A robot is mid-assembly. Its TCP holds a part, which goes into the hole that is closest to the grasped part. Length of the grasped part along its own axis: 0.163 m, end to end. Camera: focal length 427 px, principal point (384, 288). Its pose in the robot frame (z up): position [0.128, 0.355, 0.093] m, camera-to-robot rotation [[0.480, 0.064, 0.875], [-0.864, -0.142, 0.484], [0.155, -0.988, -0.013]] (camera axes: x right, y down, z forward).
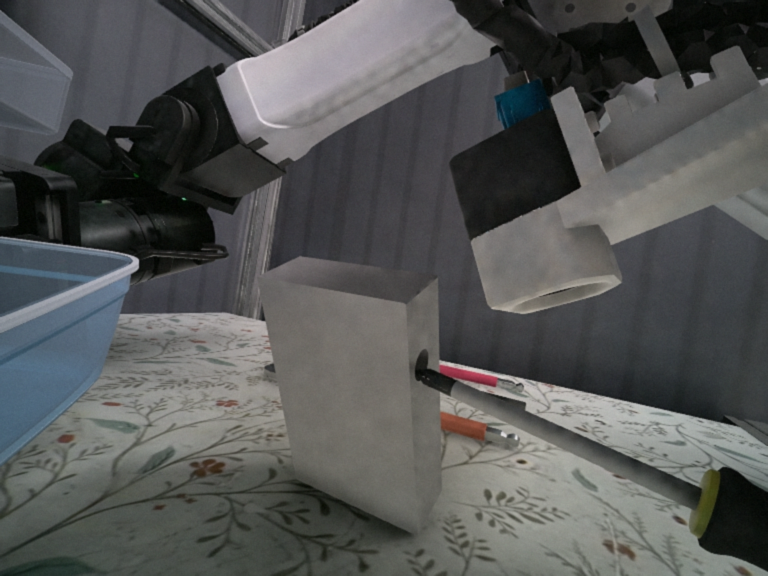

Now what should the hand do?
Swing the part's back end 8.6° toward the top of the picture and 4.4° further from the camera, pivoting on its leading end. Shift the part 2.5 mm toward the top of the picture and 4.3 mm further from the camera. Then push it straight in.
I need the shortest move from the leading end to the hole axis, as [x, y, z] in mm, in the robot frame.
[4.7, 0.0, 1.6]
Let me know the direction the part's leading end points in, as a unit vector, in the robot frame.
[0.10, 0.99, 0.13]
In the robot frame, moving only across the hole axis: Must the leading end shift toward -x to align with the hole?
No
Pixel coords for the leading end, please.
(415, 371)
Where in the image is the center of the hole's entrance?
(421, 365)
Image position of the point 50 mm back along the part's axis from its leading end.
(574, 443)
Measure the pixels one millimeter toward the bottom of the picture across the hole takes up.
3.0
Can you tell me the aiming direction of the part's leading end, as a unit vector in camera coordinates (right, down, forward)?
[-0.78, -0.26, 0.57]
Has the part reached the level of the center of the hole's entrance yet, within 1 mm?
Yes
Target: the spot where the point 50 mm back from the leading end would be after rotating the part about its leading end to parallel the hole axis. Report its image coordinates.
(582, 415)
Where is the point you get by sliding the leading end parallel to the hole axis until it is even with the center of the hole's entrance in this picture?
(415, 371)
